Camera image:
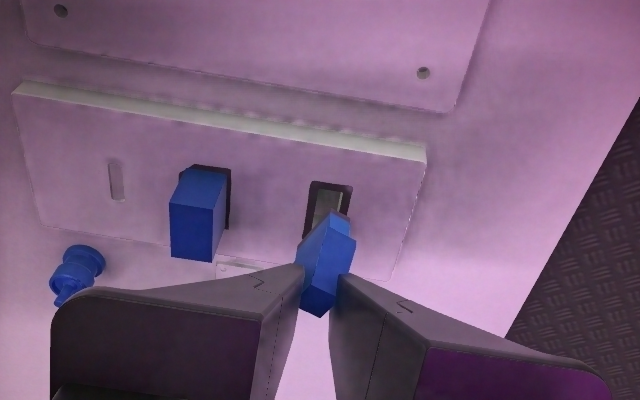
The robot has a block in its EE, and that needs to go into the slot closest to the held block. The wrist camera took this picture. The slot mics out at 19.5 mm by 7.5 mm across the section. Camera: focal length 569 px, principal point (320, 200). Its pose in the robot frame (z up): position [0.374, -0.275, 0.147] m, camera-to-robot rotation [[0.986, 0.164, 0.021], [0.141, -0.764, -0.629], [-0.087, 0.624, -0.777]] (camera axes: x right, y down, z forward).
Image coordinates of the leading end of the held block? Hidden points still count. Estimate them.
(323, 232)
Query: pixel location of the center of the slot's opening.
(326, 215)
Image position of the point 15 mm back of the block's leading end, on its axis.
(319, 270)
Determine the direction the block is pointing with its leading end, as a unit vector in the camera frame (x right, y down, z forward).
[0.08, -0.64, 0.77]
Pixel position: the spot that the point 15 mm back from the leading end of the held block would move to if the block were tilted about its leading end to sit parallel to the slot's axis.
(318, 269)
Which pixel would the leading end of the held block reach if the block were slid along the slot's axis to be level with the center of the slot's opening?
(325, 210)
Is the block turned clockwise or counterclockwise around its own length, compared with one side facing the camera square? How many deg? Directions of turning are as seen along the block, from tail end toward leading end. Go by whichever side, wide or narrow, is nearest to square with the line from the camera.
28° clockwise
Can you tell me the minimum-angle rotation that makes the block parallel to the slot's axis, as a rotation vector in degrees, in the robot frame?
[-1, -1, 0]
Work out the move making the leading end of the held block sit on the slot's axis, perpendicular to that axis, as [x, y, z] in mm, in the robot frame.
[0.3, -1.8, 0.0]
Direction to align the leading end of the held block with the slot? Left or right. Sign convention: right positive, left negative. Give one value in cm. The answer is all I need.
0.03
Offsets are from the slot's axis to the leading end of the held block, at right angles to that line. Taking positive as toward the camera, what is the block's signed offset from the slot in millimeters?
+1.8 mm
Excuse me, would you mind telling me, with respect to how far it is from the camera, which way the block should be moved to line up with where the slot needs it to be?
Farther from the camera
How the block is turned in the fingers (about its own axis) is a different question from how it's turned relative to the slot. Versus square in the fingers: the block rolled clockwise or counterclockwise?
Clockwise
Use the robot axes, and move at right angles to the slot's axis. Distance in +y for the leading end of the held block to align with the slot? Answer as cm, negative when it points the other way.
-0.18
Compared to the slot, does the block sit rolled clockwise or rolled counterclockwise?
Clockwise
